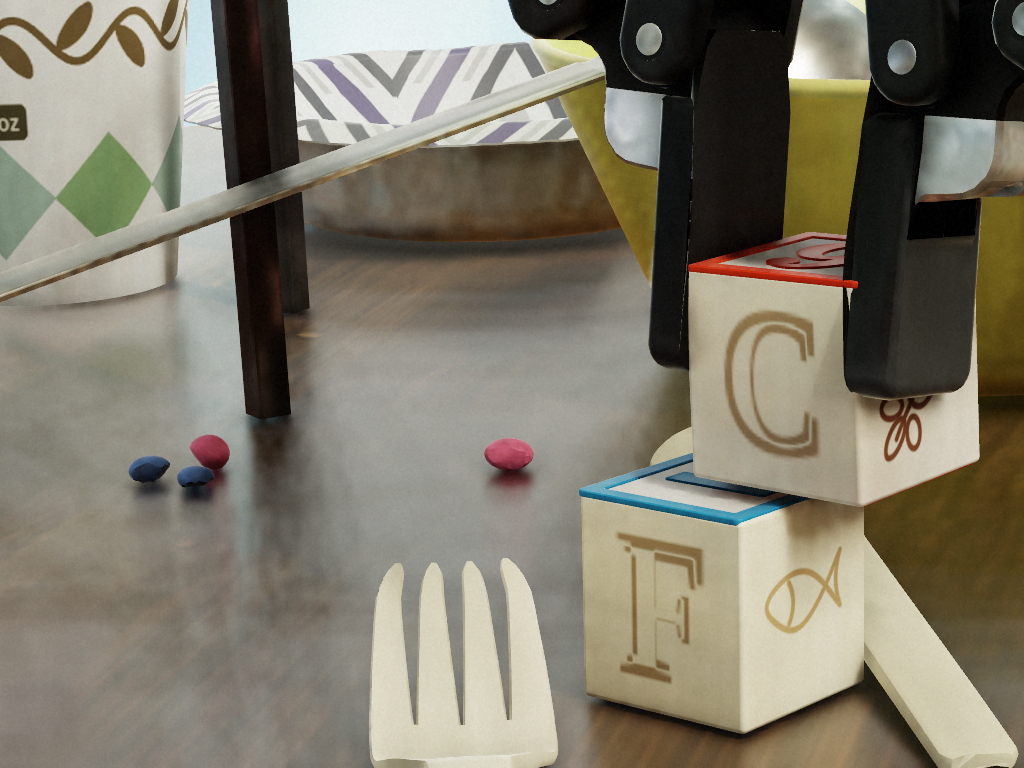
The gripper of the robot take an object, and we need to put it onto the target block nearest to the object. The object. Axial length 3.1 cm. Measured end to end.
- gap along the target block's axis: 1.7 mm
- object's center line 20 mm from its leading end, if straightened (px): (835, 329)
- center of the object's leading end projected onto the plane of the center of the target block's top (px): (837, 482)
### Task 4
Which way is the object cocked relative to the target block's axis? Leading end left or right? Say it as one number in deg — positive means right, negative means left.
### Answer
0
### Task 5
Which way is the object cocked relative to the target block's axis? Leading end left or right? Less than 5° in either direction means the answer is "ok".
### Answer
ok
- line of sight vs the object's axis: 75°
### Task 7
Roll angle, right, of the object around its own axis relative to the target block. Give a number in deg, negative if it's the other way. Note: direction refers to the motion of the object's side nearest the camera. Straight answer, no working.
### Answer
1
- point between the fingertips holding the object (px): (805, 378)
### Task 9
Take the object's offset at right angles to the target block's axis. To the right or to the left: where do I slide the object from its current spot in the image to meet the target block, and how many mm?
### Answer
To the left, 16.2 mm
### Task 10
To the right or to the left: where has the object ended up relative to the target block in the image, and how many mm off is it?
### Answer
To the right, 16.2 mm
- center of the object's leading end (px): (837, 469)
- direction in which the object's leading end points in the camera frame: [0.03, 0.97, 0.23]
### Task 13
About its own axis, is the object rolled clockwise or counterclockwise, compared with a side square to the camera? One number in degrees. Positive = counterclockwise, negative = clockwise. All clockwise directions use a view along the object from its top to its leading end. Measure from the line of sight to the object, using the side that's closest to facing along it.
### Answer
-35
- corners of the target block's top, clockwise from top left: (575, 488), (699, 446), (865, 475), (743, 521)
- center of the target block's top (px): (720, 482)
